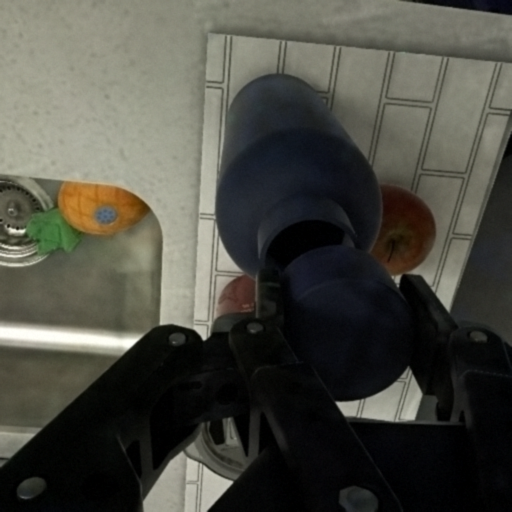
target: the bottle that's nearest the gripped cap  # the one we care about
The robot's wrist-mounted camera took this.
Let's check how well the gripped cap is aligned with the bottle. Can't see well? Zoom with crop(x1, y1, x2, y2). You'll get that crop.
crop(190, 180, 410, 400)
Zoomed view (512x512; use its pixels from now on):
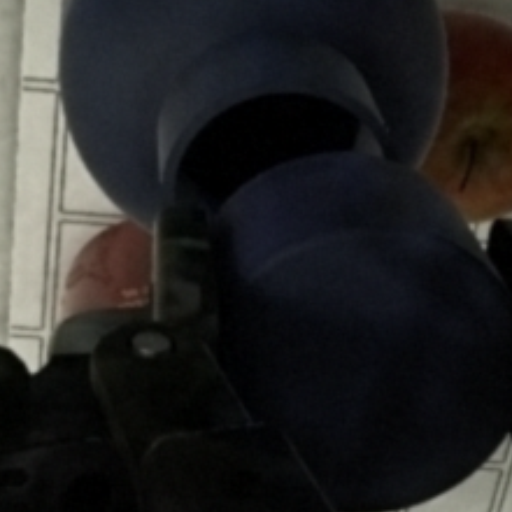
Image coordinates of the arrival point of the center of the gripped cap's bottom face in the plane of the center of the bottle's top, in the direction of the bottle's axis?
[322, 247]
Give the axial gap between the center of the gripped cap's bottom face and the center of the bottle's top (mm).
10.8 mm
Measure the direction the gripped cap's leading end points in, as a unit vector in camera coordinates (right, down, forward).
[0.00, -0.36, 0.93]
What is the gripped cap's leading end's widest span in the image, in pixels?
290 px
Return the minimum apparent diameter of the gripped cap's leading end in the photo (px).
256 px
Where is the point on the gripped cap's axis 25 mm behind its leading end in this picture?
[360, 371]
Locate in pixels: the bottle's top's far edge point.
[308, 289]
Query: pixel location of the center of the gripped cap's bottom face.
[333, 284]
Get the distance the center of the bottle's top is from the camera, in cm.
18.4 cm
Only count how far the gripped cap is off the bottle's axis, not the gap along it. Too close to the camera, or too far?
Too far.
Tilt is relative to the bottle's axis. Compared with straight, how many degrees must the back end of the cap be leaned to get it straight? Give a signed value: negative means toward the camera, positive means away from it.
+5.7°
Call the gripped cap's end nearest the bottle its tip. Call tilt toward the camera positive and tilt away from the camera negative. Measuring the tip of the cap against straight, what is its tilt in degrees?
-5.7°
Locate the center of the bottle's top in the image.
[281, 191]
